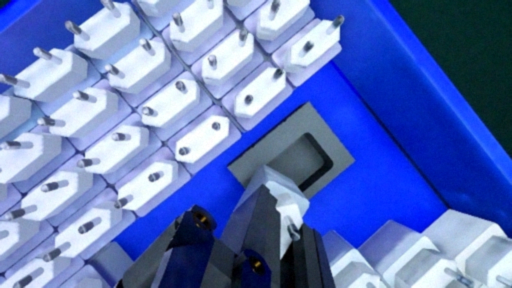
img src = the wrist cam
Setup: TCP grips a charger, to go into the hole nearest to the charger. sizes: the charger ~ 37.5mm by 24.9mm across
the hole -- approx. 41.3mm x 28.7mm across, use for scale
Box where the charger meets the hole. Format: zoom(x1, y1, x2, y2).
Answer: zoom(150, 68, 370, 288)
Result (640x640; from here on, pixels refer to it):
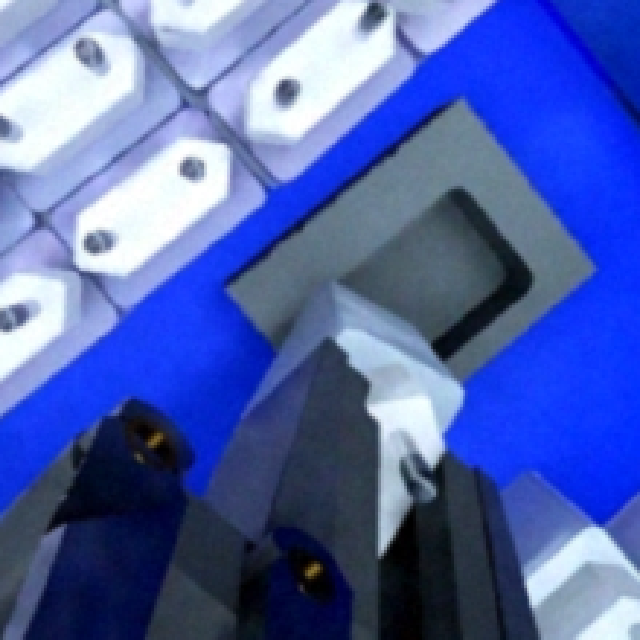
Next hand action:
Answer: Tilt the charger's back end 7° toward the top of the picture, pivoting on its leading end. Turn it 22° clockwise, as seen from its back end. Move the charger 22 mm to the right and 18 mm toward the top of the picture. Then slide it straight in.
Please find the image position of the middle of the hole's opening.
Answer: (428, 291)
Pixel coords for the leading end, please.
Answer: (329, 378)
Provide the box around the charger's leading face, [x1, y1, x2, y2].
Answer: [235, 274, 423, 478]
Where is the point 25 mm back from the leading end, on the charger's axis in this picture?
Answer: (342, 416)
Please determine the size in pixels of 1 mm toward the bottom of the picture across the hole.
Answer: 4.6
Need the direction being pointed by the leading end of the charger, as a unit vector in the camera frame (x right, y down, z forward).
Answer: [-0.07, -0.13, 0.99]
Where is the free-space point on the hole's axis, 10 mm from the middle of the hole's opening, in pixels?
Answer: (438, 295)
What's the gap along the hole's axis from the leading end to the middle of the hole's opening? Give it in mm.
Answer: Can't tell exactly from nearly end-on: probably 0 to 12 mm. A look from the side would help.
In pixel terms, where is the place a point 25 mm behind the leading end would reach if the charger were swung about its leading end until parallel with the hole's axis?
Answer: (344, 401)
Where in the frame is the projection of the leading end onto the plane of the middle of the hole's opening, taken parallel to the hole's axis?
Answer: (328, 375)
